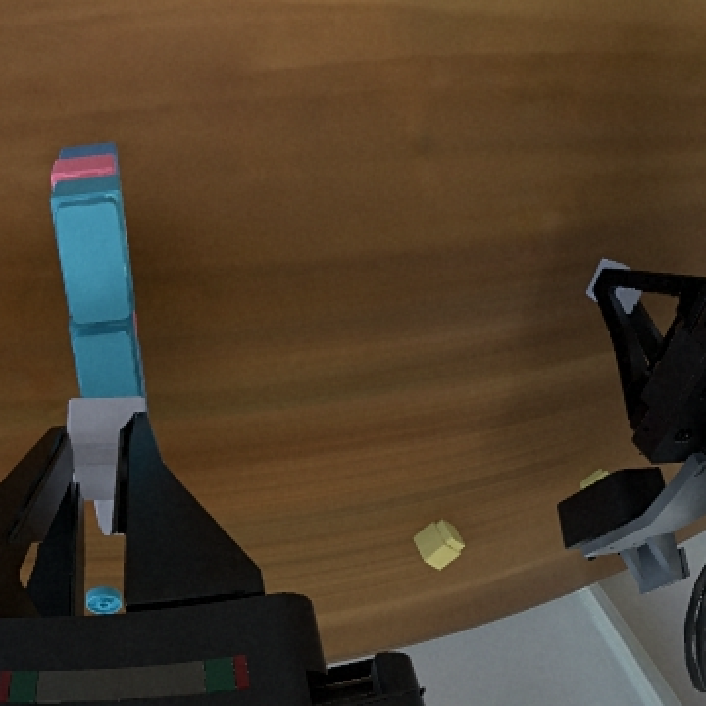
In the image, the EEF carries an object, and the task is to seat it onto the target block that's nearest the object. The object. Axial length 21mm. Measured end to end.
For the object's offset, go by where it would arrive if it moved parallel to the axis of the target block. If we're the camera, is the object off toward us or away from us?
toward us

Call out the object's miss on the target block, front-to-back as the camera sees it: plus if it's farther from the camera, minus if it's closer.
-7.9 mm
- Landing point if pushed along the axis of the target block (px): [107, 363]
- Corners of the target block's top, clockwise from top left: [72, 337], [130, 331], [142, 426], [89, 431]
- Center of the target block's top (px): [108, 384]

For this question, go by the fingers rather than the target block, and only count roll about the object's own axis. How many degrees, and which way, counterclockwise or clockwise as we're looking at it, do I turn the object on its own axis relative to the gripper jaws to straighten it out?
9 degrees counterclockwise

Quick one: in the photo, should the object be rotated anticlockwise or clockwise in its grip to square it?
It should be rotated anticlockwise in its grip.
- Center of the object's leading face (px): [108, 420]

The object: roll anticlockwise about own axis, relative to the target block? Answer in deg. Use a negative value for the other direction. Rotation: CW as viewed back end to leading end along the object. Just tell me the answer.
-4

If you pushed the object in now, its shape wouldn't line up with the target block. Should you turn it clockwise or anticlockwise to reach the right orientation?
Turn it anticlockwise.
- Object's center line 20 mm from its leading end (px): [108, 481]
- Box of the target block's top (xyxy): [72, 331, 142, 431]

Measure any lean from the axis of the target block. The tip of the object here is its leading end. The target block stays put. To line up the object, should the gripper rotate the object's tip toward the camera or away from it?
Rotate the tip 12° away from the camera.

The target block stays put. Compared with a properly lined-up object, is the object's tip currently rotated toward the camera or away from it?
The tip is rotated 12° toward the camera.
